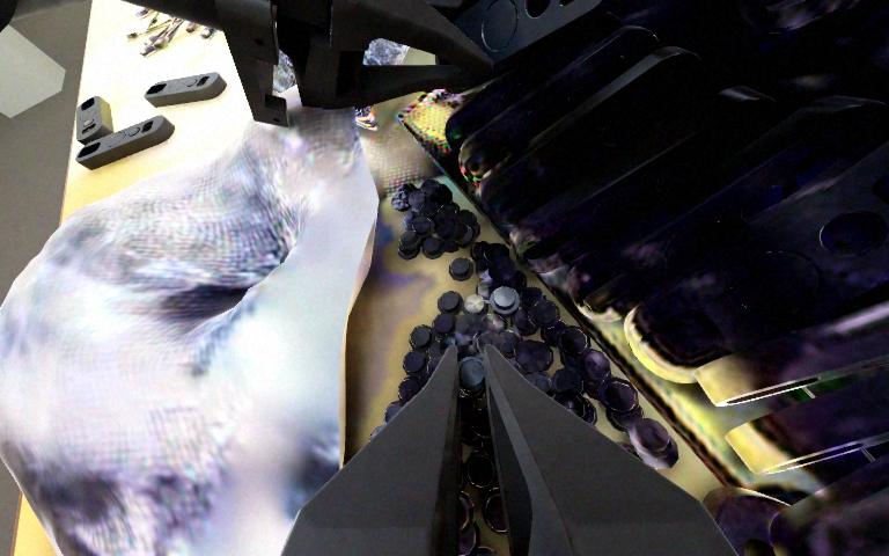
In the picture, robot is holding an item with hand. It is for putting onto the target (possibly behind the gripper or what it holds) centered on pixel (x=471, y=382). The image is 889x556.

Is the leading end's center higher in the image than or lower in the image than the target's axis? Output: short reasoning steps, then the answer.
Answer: Leading end at (471, 373), target at (471, 382)
Gap along the axis ≈ 6.0 mm
Pushed straight on, it lands at (473, 376)
Its miss has a component of 6.8 px toward the top of the picture
Scale that way ≈ 2.55 px/mm
Offset = 6.8 / 2.55 = 2.7 mm
=> Higher
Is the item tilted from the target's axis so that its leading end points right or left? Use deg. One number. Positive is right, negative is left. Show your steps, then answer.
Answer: Leading end at (471, 373)
10 mm back along its center line: (472, 371)
If it were straight, that would be at (467, 369)
The difference has a component of 4.3 px right
At about 2.73 px/mm, that's 4.3 / 2.73 = 1.6 mm
Its back end leans asin(1.6 / 10) = 9° that way, so its leading end points left
=> -9
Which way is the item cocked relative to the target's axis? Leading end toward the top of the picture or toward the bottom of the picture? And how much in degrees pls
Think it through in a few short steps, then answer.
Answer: Leading end at (471, 373)
10 mm back along its center line: (472, 371)
If it were straight, that would be at (467, 369)
The difference has a component of 2.1 px toward the bottom of the picture
At about 2.84 px/mm, that's 2.1 / 2.84 = 0.7 mm
Its back end leans asin(0.7 / 10) = 4° that way, so its leading end points toward the top of the picture
=> Up, 4°
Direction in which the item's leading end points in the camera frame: [0.05, 0.38, 0.92]
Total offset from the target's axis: 2.9 mm
